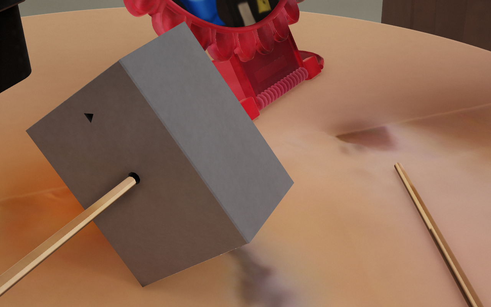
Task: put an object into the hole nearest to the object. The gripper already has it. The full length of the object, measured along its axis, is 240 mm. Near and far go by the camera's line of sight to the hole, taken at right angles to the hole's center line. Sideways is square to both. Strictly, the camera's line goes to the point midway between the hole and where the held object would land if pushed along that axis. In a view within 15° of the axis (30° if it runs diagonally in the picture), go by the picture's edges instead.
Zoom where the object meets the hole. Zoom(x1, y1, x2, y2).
zoom(80, 140, 180, 240)
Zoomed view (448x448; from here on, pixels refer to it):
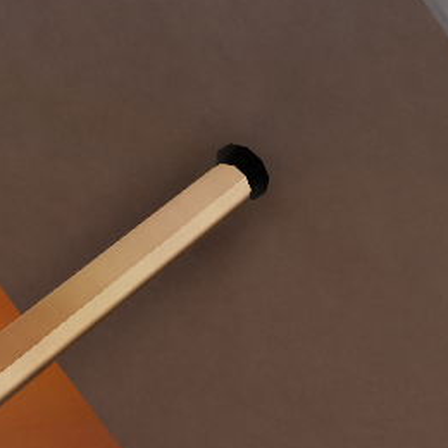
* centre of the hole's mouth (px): (242, 171)
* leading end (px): (229, 185)
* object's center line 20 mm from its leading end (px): (87, 299)
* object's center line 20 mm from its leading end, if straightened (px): (85, 311)
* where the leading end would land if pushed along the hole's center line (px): (241, 175)
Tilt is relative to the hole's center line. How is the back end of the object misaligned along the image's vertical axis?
Tilted up
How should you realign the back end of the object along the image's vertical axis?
Tilt it down
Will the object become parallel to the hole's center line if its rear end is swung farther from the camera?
yes
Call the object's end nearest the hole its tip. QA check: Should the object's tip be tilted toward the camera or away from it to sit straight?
The tip should be tilted 3° toward the camera.
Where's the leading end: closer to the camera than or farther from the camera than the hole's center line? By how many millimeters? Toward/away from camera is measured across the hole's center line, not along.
0.3 mm farther
